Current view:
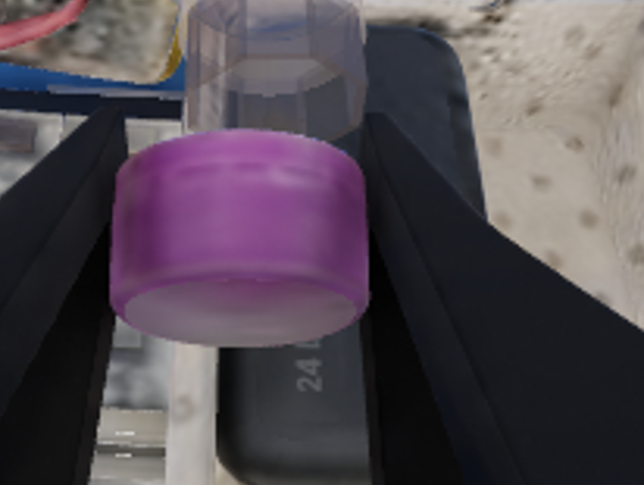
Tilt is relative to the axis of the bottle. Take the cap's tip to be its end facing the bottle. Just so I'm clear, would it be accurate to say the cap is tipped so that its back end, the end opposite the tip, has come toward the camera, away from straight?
No

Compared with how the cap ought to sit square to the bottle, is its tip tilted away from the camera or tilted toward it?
Toward it

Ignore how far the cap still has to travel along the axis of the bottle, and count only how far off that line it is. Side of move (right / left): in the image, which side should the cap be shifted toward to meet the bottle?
Right

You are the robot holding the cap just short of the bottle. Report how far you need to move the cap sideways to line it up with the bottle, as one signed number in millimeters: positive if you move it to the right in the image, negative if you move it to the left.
+4.7 mm

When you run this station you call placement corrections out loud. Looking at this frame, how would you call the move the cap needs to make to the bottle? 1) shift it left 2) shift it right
2
